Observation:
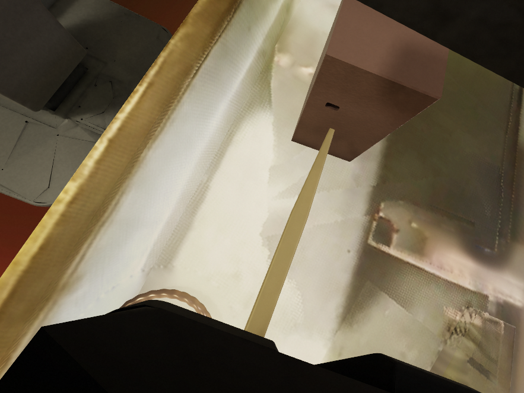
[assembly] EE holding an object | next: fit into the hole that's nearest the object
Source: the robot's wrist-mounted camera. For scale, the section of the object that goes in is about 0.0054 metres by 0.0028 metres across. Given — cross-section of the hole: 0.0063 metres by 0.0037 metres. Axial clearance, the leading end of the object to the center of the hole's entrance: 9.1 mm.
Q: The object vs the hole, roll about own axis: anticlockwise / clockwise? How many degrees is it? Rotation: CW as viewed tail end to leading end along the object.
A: Can't tell exactly from this view: probably between 20° clockwise and 14° anticlockwise. I'd look again from closer, or from another side.

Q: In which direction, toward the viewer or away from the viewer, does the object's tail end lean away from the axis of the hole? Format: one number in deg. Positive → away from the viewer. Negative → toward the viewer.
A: -1

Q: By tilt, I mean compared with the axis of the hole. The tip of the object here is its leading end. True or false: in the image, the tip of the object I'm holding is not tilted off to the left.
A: True

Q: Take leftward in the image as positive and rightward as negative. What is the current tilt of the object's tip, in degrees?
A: -4°

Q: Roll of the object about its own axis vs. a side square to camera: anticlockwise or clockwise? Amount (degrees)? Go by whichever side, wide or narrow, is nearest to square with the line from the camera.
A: Can't tell exactly from this view: probably between 16° clockwise and 17° anticlockwise. A closer look or another angle would help.

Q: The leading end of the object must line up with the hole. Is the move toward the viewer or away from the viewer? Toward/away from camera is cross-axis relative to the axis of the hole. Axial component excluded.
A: toward

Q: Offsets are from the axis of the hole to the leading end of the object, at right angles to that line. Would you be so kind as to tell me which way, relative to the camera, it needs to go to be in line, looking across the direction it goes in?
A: Toward the camera

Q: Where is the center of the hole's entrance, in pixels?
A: (332, 106)

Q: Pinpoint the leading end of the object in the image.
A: (332, 129)

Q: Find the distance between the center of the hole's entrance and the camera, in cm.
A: 10.8 cm

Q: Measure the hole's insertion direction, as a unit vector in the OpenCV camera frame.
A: [0.29, -0.92, 0.25]

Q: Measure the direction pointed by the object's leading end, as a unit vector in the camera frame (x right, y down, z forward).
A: [0.36, -0.90, 0.26]

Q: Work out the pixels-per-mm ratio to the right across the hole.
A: 2.2

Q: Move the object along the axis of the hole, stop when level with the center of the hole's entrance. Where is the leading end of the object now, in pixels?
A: (336, 112)
